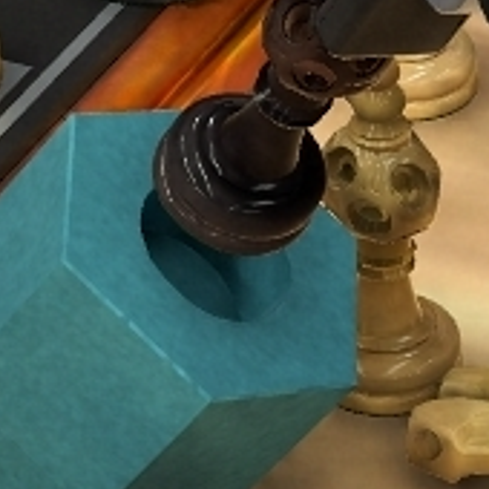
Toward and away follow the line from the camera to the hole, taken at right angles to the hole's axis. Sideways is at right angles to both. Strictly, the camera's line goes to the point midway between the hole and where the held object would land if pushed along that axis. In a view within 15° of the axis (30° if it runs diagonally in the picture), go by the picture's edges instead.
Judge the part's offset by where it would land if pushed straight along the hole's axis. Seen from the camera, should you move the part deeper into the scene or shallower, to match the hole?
Deeper

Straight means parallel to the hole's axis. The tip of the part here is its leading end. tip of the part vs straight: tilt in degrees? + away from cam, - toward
+10°

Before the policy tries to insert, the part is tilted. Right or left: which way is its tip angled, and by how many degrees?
Right, 7 degrees

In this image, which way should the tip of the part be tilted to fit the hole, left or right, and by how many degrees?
Left, 7 degrees

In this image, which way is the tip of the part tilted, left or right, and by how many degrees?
Right, 7 degrees

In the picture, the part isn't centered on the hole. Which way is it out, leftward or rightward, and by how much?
Leftward, 5.2 mm
